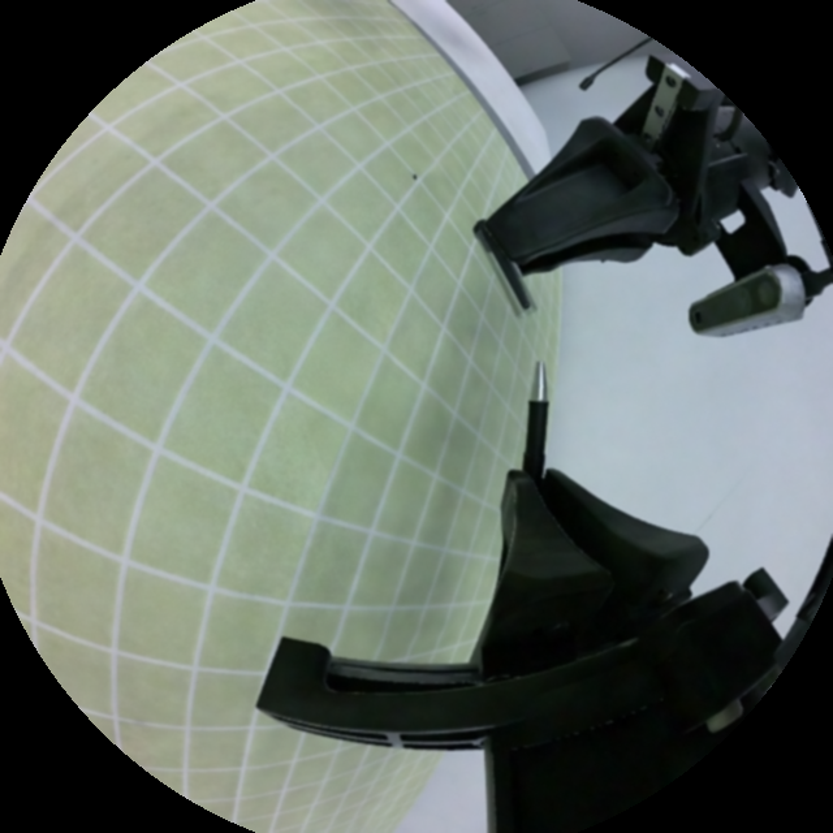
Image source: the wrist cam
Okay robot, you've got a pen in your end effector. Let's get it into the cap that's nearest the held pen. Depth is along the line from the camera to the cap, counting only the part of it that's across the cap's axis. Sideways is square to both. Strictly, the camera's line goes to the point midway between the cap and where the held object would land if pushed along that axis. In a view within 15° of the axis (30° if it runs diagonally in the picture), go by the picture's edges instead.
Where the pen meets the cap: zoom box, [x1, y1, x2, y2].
[460, 280, 650, 470]
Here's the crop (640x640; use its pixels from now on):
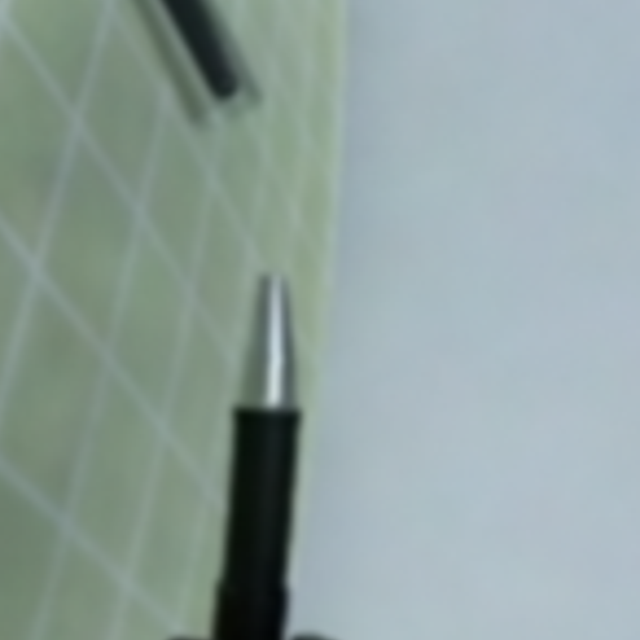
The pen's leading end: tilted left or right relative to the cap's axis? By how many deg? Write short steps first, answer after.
Leading end at [272, 274]
30 mm back along its center line: [258, 530]
If it were straight, that would be at [361, 516]
The difference has a component of 101.8 px left
At about 8.3 px/mm, that's 101.8 / 8.3 = 12.3 mm
Its back end leans asin(12.3 / 30) = 24° that way, so its leading end points right
=> right, 24°
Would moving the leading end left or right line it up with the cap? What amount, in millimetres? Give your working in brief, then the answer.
Leading end at [272, 274], cap at [228, 113]
Gap along the axis ≈ 19.0 mm
Pushed straight in, it lands at [208, 125]
Its miss has a component of 23.6 px left
Scale that way ≈ 8.32 px/mm
Offset = 23.6 / 8.32 = 2.8 mm
=> right, 2.8 mm
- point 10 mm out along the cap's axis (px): [263, 191]
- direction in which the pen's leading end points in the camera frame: [0.02, -0.99, -0.14]
